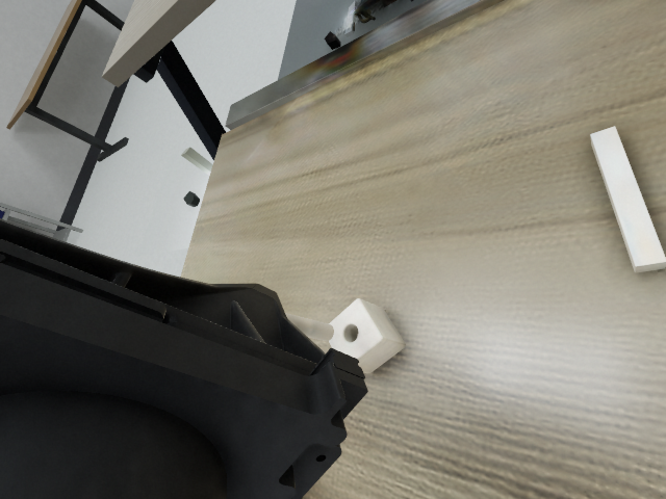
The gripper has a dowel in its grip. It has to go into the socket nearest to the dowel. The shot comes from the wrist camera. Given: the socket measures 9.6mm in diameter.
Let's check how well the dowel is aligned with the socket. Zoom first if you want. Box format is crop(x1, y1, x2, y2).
crop(280, 280, 390, 390)
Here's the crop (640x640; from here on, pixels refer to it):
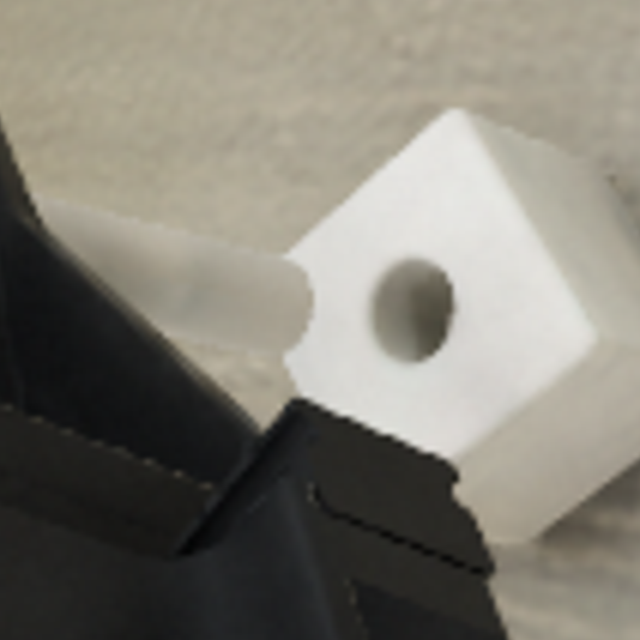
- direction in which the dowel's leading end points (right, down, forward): [0.70, 0.32, 0.64]
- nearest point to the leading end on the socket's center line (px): (310, 283)
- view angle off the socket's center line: 35.8°
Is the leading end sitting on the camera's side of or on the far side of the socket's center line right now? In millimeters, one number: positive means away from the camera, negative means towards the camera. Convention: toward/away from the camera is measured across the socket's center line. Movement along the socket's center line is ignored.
2.6
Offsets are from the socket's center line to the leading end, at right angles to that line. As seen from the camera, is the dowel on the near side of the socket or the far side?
far
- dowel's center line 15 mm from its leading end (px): (157, 279)
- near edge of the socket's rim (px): (451, 320)
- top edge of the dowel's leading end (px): (292, 260)
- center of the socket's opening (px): (408, 309)
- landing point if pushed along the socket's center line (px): (379, 333)
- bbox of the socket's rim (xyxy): [364, 255, 452, 364]
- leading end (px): (281, 308)
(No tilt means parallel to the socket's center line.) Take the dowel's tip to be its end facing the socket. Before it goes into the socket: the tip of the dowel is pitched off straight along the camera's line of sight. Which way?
Toward the lens
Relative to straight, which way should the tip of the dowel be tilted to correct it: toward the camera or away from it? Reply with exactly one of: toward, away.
away
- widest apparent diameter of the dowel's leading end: 100 px
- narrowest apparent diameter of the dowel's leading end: 67 px
